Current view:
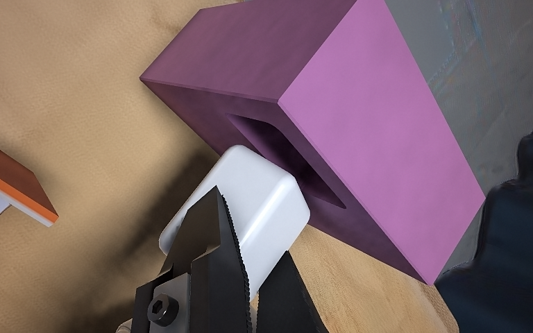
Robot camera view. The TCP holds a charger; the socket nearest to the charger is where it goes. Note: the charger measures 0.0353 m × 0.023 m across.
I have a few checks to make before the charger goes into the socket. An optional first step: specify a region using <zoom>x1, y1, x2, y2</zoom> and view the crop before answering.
<zoom>220, 30, 440, 250</zoom>
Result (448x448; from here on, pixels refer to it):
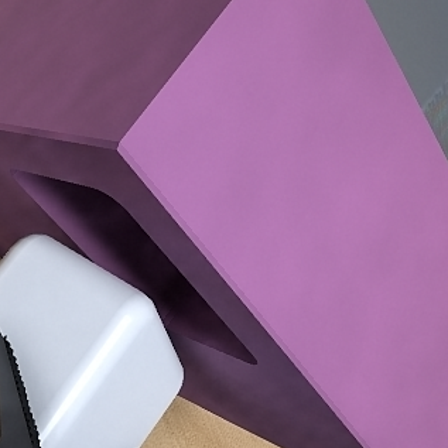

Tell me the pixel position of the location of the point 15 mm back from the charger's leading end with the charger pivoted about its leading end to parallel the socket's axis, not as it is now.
[59, 379]

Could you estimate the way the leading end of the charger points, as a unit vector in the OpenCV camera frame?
[0.59, -0.78, 0.21]

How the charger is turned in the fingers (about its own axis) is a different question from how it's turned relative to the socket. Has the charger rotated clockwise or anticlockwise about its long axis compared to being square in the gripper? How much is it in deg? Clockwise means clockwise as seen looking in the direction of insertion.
Clockwise, 25°

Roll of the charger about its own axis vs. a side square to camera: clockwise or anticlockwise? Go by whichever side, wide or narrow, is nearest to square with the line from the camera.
Anticlockwise

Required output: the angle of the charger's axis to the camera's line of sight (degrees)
78°

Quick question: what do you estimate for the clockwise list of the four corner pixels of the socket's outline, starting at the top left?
[1, 165], [110, 192], [266, 370], [151, 322]

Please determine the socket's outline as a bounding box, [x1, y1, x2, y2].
[1, 165, 266, 370]

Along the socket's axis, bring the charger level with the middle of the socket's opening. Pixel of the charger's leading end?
[126, 290]

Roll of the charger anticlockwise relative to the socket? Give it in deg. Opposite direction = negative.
-29

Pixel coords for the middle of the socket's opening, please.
[134, 268]

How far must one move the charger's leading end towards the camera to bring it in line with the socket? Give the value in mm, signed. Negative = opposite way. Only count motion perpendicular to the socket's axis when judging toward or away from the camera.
14.3

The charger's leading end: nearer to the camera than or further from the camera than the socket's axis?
Further

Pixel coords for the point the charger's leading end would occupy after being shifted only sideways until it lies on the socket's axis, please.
[126, 279]

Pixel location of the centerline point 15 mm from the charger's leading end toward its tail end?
[59, 379]

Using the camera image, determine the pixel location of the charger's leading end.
[118, 300]

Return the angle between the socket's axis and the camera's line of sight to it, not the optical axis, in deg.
76°
